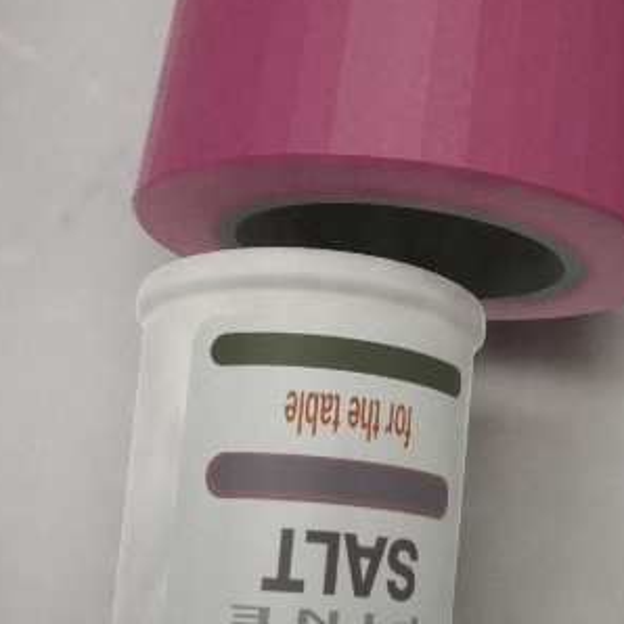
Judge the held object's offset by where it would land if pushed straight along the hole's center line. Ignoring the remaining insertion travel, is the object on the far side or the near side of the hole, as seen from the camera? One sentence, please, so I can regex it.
It is on the near side.
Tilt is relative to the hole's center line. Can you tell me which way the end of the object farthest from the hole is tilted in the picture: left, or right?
Right
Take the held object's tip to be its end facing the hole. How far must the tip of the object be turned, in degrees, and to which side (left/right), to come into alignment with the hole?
3 degrees, right
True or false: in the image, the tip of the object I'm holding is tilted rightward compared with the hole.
False
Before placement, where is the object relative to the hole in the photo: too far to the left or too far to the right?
It's too far to the left.
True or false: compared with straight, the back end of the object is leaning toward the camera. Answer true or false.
true
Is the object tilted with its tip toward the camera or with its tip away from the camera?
It's tilted 5° with its tip away from the camera.
